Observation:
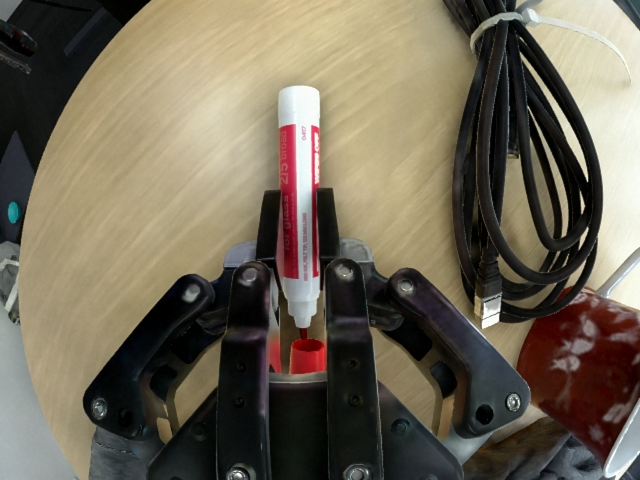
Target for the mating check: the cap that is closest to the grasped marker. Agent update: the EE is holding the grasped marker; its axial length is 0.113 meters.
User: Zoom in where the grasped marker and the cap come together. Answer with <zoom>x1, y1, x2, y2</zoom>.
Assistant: <zoom>250, 270, 350, 370</zoom>
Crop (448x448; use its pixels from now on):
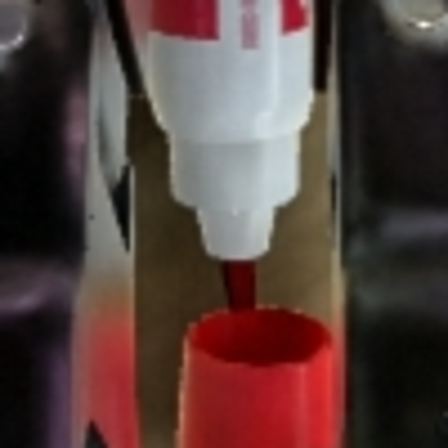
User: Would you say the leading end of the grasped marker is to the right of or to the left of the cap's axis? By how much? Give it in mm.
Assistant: left, 1.9 mm
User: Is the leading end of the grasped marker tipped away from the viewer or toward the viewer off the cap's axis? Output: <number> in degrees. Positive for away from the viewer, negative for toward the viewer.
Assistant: 1
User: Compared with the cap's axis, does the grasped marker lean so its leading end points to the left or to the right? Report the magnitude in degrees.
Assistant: right, 1 degree
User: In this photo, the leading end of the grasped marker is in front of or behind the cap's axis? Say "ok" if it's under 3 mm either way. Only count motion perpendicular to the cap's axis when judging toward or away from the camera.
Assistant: ok
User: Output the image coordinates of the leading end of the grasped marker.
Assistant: (240, 306)
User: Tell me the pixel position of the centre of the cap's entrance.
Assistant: (259, 336)
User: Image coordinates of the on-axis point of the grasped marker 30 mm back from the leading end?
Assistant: (231, 31)
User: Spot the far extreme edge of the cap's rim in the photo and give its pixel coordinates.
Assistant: (258, 309)
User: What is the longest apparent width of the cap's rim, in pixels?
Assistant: 133 px
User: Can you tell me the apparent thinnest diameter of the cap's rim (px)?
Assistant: 57 px
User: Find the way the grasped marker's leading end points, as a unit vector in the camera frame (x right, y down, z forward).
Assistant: [0.02, 0.99, 0.12]
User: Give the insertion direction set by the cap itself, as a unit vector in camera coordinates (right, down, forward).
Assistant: [0.00, 1.00, 0.10]
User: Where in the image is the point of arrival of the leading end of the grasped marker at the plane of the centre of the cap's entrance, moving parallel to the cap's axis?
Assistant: (241, 328)
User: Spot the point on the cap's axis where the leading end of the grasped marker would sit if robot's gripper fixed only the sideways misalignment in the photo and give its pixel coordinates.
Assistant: (259, 314)
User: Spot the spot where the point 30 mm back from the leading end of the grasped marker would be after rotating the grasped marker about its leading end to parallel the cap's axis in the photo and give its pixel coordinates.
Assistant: (236, 30)
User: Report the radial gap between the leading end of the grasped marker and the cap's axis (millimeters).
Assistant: 2.7 mm
